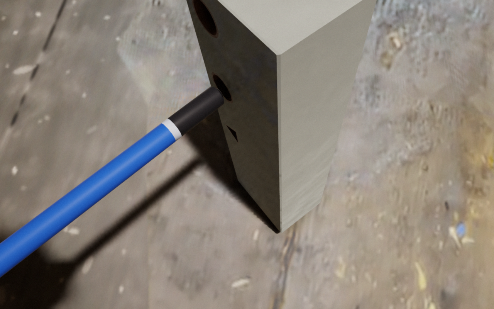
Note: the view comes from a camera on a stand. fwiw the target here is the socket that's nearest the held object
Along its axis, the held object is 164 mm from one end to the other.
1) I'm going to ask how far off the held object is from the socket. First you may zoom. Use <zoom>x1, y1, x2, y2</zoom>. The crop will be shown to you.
<zoom>170, 40, 270, 140</zoom>
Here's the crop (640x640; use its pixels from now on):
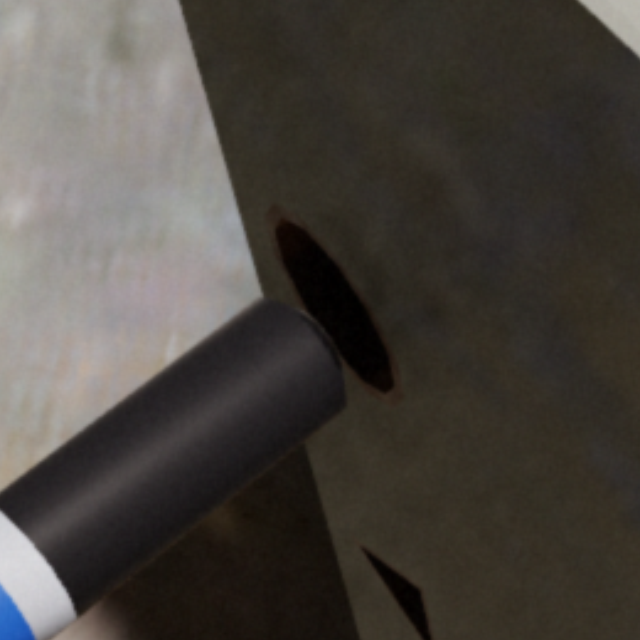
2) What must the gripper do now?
Tilt the held object's tail end 3 deg toward the top of the picture and 7 deg to the far side, pivoting on its leading end. Move the held object 4 mm to the far side. Then slide it straight in.
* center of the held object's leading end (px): x=320, y=340
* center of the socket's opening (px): x=334, y=307
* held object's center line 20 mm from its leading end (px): x=28, y=564
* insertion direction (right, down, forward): [0.80, -0.57, 0.20]
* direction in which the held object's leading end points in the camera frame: [0.72, -0.62, 0.31]
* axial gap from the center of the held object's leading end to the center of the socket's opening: 3 mm
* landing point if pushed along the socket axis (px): x=362, y=312
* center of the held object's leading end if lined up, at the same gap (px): x=293, y=334
